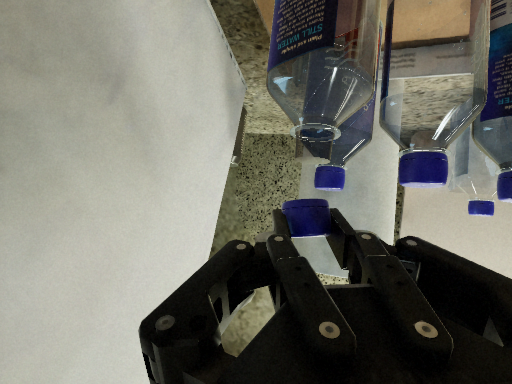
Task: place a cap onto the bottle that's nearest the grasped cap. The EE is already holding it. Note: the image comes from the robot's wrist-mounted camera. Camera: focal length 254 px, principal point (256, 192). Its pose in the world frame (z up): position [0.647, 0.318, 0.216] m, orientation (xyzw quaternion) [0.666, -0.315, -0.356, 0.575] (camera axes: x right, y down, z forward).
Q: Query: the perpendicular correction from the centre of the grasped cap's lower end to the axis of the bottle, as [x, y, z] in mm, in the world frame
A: [-1.0, -4.3, 0.0]
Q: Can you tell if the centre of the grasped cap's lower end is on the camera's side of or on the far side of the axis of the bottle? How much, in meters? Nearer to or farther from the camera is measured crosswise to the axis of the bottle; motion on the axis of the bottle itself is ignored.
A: Can't tell exactly from this view: somewhere between 0.013 m to the camera's side and 0.000 m. A closer look or another angle would help.
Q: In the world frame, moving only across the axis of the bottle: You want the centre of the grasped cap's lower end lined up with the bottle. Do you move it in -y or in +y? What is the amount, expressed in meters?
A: -y, 0.004 m
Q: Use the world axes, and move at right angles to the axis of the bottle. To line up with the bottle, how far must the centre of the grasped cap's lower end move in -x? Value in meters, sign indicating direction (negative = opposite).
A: 0.001
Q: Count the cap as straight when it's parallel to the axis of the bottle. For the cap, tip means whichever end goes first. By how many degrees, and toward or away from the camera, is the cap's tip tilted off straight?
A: 5 degrees, away from the camera.
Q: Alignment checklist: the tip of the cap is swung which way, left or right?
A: left
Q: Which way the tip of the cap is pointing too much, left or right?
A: It points too much to the left.
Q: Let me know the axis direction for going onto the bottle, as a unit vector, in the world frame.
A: [0.00, 0.00, -1.00]
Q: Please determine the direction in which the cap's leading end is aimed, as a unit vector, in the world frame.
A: [-0.17, 0.07, -0.98]
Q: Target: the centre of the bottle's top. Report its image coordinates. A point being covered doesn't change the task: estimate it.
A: (312, 160)
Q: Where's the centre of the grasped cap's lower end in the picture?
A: (304, 202)
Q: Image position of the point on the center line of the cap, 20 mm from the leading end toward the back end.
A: (306, 233)
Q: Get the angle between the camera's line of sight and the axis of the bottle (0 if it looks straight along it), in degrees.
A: 77°
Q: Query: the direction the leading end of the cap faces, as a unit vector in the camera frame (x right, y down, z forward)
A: [-0.04, -0.98, 0.19]
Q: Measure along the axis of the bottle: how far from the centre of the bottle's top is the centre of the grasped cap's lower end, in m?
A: 0.028 m
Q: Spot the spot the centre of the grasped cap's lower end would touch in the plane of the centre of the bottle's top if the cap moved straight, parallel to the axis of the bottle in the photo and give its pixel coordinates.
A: (308, 159)
